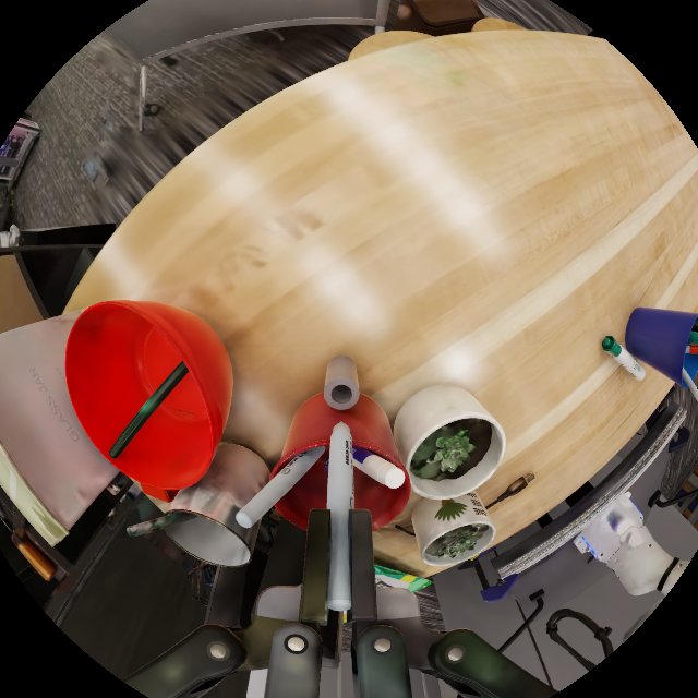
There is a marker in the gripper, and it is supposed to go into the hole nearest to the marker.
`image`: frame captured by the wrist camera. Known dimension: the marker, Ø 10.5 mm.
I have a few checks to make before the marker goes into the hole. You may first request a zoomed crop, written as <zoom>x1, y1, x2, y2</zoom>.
<zoom>280, 360, 400, 480</zoom>
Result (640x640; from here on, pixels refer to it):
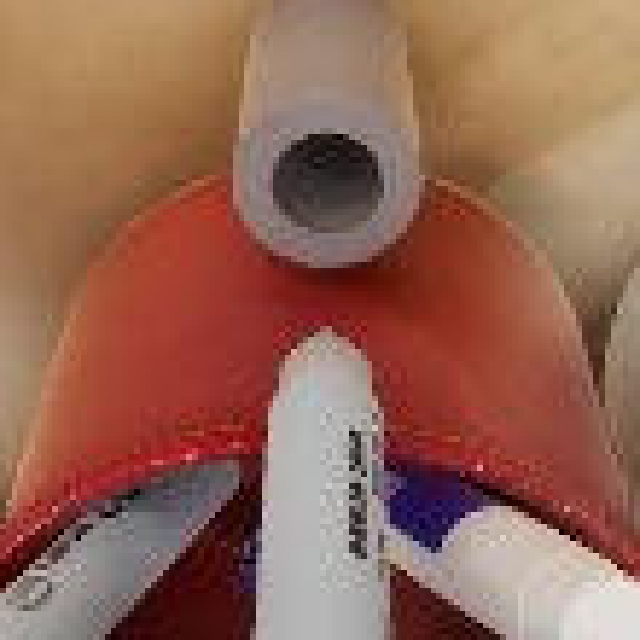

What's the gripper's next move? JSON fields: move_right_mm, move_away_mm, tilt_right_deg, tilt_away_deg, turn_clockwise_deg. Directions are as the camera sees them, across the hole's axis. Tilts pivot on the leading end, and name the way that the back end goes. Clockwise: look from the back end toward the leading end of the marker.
{"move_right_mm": 0.0, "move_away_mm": -4.1, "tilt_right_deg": 0, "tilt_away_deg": -2, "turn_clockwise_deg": 0}

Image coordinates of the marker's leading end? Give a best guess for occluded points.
x=326, y=331

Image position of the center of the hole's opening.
x=327, y=183

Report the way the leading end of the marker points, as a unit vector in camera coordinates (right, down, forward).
[-0.02, -0.31, 0.95]

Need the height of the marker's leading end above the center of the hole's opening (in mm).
26.6 mm

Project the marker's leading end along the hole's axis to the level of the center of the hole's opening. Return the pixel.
x=327, y=215

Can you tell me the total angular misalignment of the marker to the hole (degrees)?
2.3°
